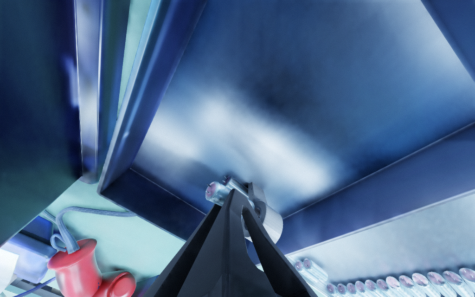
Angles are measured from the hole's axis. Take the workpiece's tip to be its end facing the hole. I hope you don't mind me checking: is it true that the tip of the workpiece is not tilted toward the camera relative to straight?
Yes
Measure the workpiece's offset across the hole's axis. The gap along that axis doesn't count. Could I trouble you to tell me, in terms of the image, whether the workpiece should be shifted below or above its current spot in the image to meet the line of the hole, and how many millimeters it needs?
Below, 3.4 mm
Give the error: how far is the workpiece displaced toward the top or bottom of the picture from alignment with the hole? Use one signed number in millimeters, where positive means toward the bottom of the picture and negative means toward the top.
-3.4 mm
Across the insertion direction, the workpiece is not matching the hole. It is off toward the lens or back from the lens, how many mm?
Back from the lens, 6.9 mm.
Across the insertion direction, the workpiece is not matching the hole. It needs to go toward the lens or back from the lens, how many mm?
Toward the lens, 6.9 mm.
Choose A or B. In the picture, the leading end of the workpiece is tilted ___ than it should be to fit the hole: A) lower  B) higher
B
